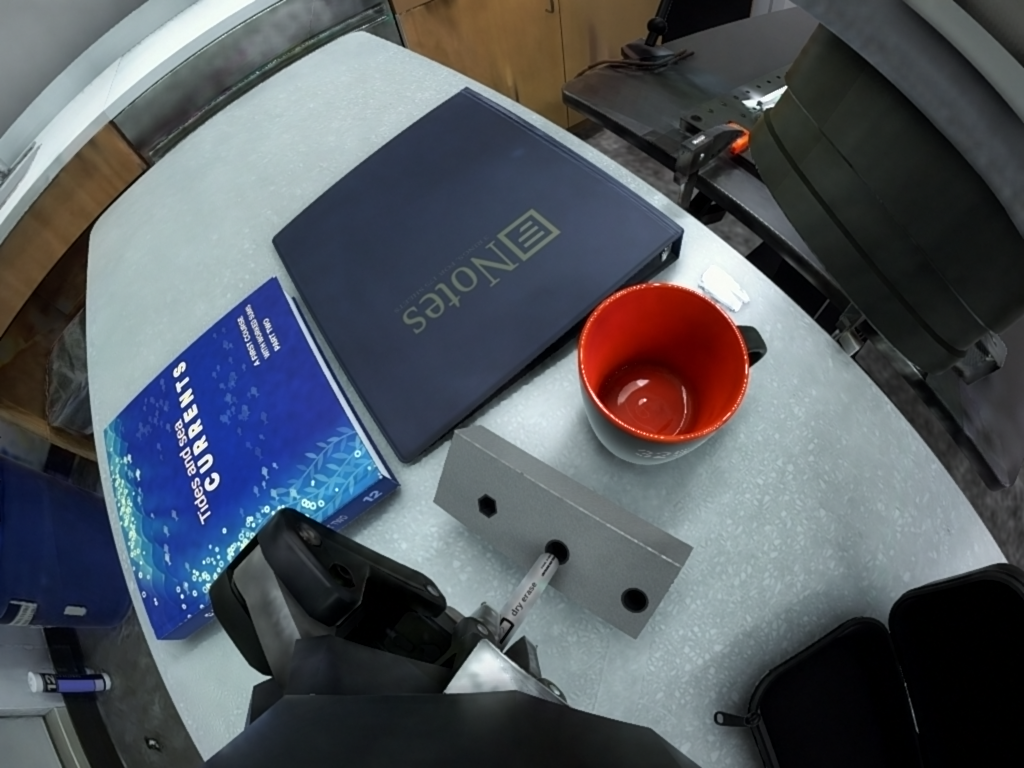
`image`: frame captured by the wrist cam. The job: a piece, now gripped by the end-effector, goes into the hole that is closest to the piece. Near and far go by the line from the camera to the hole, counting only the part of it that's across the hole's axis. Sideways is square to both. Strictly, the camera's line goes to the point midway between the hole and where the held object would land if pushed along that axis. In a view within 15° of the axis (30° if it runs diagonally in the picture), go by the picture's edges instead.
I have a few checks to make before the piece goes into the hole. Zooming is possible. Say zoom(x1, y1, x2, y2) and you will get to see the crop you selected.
zoom(470, 520, 570, 620)
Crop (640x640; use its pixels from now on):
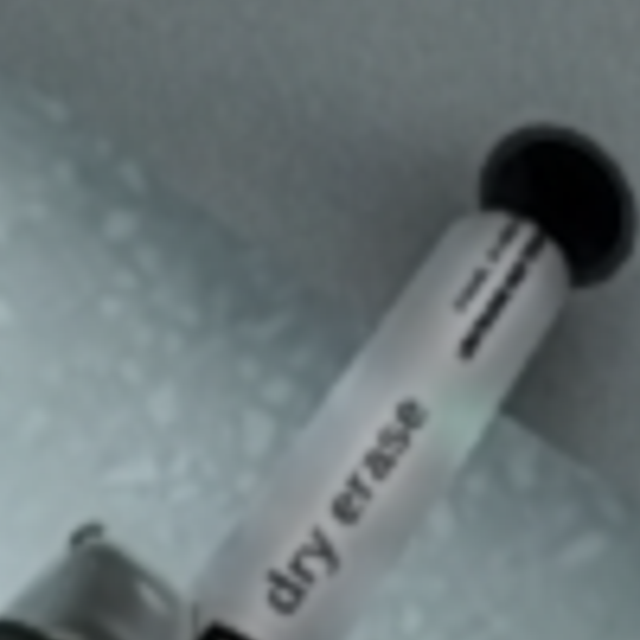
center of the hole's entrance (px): (556, 207)
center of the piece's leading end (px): (507, 263)
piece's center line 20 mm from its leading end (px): (399, 424)
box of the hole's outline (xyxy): [492, 140, 622, 273]
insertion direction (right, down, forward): [0.55, -0.05, 0.84]
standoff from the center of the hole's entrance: 4 mm
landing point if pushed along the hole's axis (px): (536, 241)
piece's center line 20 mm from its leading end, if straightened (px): (365, 368)

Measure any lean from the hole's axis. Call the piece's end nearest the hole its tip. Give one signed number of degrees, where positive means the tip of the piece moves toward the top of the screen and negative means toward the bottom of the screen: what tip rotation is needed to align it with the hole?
-13.0

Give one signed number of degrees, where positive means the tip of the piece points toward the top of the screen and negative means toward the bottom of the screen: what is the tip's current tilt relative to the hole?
13.0

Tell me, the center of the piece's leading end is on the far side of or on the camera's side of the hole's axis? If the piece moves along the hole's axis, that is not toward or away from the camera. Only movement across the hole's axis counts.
far side
